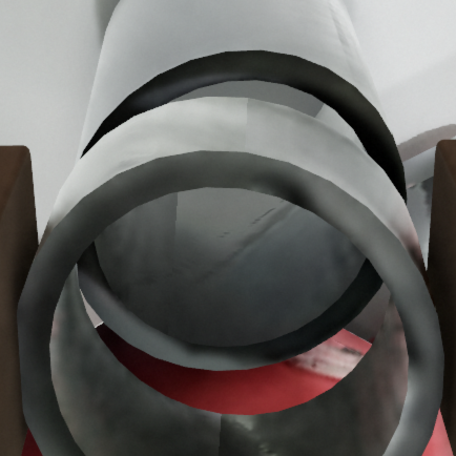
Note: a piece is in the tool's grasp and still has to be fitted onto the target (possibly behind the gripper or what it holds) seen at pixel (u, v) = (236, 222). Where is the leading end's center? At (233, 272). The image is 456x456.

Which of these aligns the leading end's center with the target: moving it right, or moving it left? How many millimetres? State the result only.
right, 0.8 mm

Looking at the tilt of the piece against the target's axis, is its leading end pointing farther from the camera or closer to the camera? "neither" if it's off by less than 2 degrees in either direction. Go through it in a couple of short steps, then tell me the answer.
If it were straight, the piece would be seen about 24° from end-on
It's seen about 17° from end-on
Its rear end leans 24 - 17 = 7° closer to the camera, so its leading end points farther from the camera
=> farther

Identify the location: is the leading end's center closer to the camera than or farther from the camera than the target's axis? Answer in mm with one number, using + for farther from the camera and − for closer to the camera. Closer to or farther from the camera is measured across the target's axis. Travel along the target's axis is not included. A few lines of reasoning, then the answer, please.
Leading end at (233, 272), target at (236, 222)
Gap along the axis ≈ 4.6 mm
Pushed straight on, it lands at (229, 247)
Its miss has a component of 23.1 px farther from the camera
Scale that way ≈ 12.57 px/mm
Offset = 23.1 / 12.57 = 1.8 mm
=> 1.8

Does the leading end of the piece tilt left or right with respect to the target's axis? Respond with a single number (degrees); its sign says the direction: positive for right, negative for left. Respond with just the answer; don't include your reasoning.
2

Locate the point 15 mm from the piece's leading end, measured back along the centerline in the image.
(232, 344)

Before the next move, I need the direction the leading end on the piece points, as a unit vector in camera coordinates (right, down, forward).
[0.02, -0.36, 0.93]

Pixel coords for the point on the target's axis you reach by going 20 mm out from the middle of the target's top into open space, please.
(255, 348)

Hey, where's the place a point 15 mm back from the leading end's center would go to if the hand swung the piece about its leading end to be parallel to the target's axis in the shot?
(246, 374)
